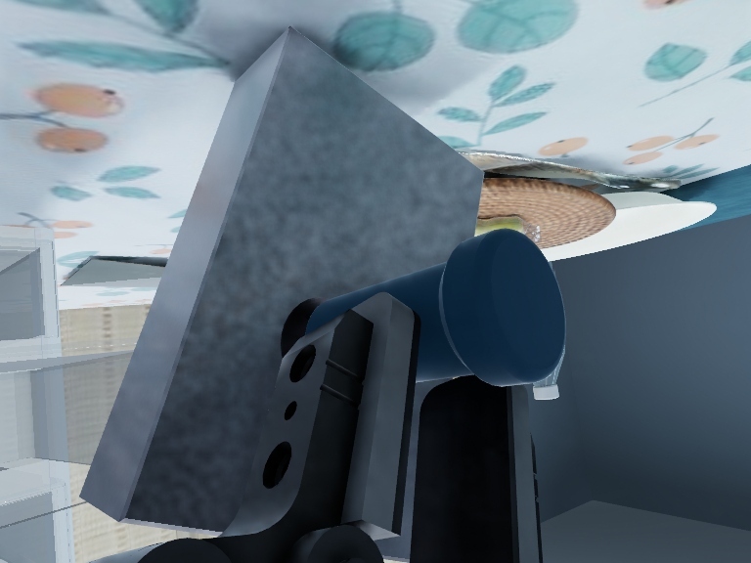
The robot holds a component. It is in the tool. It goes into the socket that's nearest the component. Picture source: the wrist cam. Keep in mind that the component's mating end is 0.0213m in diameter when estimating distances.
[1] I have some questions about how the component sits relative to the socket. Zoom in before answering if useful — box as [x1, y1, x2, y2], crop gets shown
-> [230, 200, 590, 560]
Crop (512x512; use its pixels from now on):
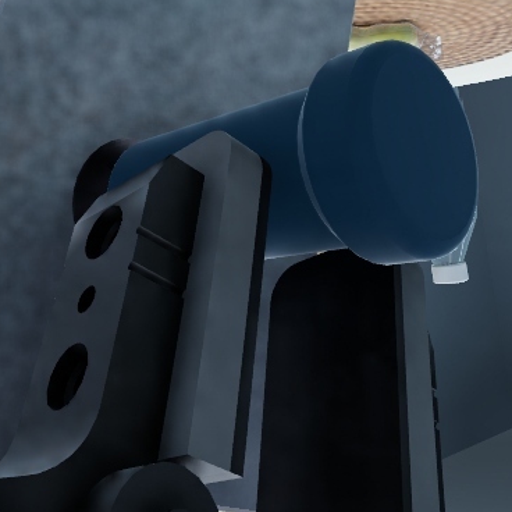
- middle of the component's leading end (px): (159, 205)
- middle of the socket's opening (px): (133, 206)
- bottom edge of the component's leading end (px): (170, 272)
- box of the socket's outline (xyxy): [72, 137, 187, 276]
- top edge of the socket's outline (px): (125, 137)
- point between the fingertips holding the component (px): (269, 265)
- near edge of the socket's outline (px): (72, 214)
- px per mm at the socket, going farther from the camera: 5.0
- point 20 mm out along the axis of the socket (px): (208, 196)
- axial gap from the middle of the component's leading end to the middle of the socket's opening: 7.0 mm
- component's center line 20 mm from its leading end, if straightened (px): (242, 194)
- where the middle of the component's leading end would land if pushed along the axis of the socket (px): (135, 208)

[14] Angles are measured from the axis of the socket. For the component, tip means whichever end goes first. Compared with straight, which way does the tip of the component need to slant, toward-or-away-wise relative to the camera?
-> Away from the camera

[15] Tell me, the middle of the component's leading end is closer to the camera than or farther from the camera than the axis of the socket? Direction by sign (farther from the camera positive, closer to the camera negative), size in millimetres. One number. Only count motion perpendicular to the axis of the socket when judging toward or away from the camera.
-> 0.3

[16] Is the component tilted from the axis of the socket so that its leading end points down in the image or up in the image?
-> down

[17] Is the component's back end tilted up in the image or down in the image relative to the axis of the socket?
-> up
